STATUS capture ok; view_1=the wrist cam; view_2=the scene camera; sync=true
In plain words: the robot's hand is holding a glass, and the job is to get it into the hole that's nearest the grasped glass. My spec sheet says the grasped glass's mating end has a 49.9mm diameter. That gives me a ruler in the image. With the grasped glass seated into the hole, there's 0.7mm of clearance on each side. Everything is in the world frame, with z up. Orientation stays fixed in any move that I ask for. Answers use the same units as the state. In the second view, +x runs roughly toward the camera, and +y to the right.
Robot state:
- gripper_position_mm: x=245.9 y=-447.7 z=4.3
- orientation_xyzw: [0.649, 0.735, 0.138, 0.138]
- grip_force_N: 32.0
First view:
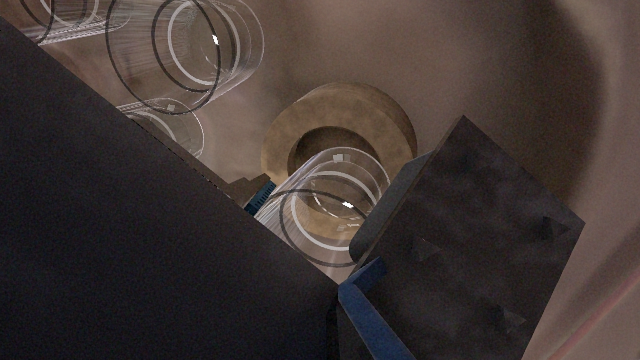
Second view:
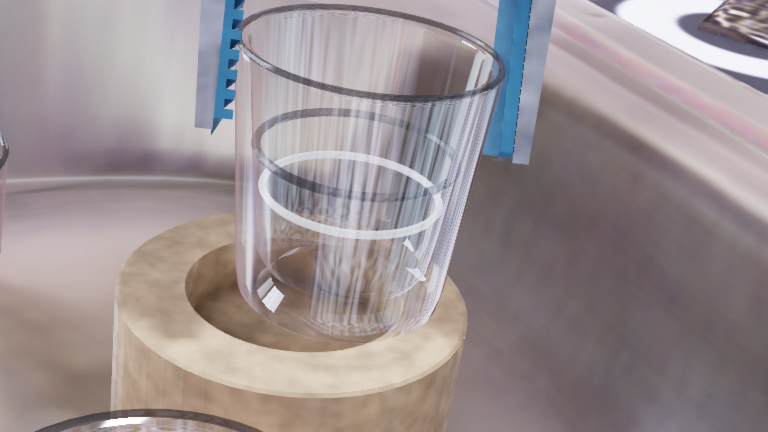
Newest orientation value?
[0.649, 0.735, 0.138, 0.138]
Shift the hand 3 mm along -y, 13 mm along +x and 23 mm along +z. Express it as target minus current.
x=13.0 y=-3.0 z=23.0
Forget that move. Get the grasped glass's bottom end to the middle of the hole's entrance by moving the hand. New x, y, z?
x=245.9 y=-457.5 z=2.9
